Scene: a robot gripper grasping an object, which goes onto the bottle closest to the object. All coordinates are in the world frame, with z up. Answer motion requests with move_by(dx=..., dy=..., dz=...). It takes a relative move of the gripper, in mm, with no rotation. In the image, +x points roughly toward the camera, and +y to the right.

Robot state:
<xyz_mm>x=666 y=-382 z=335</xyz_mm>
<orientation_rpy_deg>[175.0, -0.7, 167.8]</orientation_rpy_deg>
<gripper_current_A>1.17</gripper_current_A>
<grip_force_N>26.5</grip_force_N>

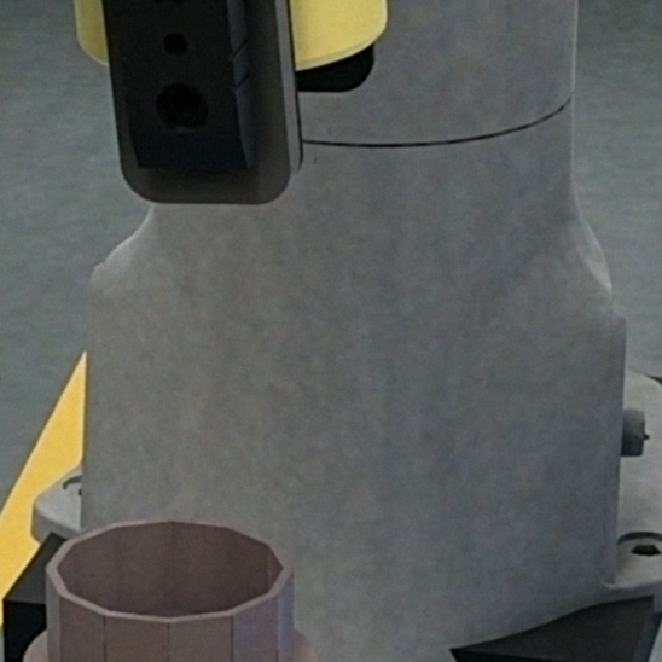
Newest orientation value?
[175.0, -0.7, 167.8]

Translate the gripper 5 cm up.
move_by(dx=0, dy=0, dz=50)
